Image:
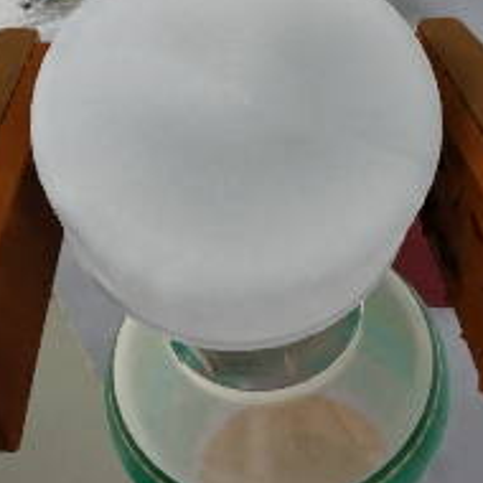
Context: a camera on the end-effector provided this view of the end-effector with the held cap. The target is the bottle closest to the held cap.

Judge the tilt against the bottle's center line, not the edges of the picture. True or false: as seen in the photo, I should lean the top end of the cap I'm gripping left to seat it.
True

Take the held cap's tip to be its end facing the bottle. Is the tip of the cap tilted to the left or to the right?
The tip is tilted to the left.

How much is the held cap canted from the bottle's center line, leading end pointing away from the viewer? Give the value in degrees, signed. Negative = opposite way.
+11.7

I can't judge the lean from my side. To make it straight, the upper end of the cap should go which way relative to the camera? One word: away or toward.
away

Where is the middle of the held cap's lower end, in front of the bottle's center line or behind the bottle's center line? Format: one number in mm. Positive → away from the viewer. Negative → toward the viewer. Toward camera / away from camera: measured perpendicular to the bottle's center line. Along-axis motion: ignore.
-4

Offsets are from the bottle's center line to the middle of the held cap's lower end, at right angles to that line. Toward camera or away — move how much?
4 mm away from the camera.
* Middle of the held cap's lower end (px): [235, 182]
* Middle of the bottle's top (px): [253, 270]
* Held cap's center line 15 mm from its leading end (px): [236, 99]

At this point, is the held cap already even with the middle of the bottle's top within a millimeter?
No
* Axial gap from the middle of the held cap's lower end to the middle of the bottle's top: 26 mm
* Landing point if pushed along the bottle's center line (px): [257, 302]
